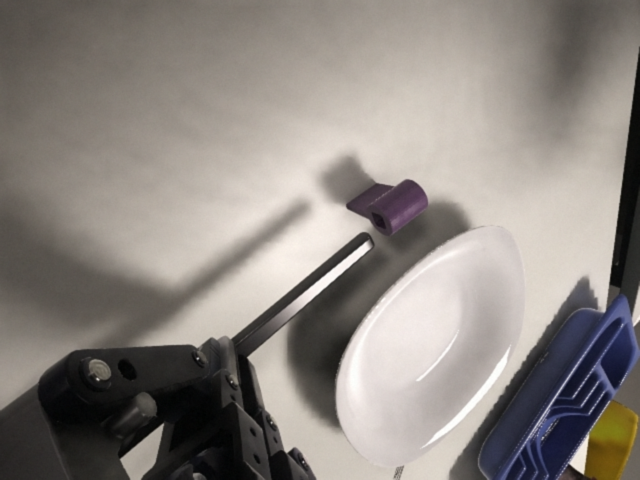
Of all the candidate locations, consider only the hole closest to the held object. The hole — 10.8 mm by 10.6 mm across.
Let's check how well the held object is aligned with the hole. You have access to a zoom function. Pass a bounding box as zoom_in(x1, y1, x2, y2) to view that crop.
zoom_in(290, 180, 410, 300)
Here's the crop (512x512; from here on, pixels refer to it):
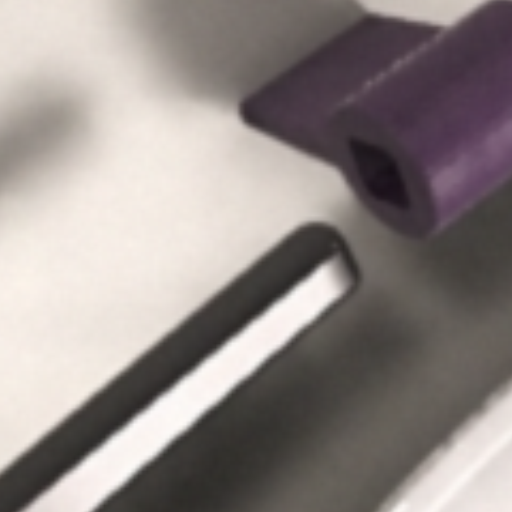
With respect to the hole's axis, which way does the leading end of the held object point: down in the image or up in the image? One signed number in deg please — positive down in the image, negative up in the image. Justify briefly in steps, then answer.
Leading end at (342, 244)
50 mm back along its center line: (57, 482)
If it were straight, that would be at (45, 465)
The difference has a component of 20.8 px down in the image
At about 7.9 px/mm, that's 20.8 / 7.9 = 2.6 mm
Its back end leans asin(2.6 / 50) = 3° that way, so its leading end points up in the image
Final answer: -3
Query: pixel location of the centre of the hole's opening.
(379, 174)
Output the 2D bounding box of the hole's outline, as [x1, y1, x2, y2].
[344, 134, 415, 215]
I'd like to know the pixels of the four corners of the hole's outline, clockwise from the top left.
(344, 134), (393, 152), (415, 215), (366, 194)
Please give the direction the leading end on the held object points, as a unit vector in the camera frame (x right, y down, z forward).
[0.76, -0.61, 0.21]
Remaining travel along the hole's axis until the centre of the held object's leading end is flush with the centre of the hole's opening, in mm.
11.3 mm
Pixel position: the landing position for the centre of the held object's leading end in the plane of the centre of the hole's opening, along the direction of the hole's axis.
(403, 198)
